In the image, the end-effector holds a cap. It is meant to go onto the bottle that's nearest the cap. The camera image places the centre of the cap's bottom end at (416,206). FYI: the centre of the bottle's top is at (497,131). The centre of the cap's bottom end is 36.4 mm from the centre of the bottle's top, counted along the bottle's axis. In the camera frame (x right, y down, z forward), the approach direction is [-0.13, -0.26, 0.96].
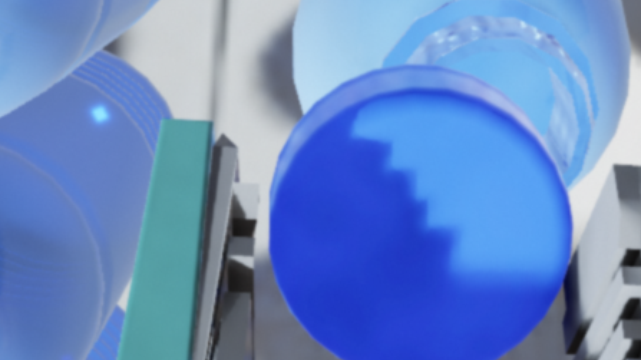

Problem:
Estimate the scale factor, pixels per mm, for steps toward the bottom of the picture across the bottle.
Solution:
7.6

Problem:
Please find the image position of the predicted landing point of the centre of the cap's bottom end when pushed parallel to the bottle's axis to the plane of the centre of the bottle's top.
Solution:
(405,134)

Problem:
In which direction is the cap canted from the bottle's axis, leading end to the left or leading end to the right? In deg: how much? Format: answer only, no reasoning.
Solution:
left, 1°

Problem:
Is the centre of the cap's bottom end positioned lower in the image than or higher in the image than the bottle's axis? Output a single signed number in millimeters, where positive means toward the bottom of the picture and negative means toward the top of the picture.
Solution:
0

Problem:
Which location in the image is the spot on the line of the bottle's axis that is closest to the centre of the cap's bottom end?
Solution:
(531,202)

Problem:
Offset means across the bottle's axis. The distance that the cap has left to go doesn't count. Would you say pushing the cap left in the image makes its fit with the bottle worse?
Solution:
Yes

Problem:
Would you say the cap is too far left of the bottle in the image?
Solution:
Yes

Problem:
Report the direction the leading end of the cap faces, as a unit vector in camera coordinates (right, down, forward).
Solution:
[-0.15, -0.24, 0.96]

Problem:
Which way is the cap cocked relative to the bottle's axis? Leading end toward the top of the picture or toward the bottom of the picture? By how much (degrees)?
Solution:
down, 1°
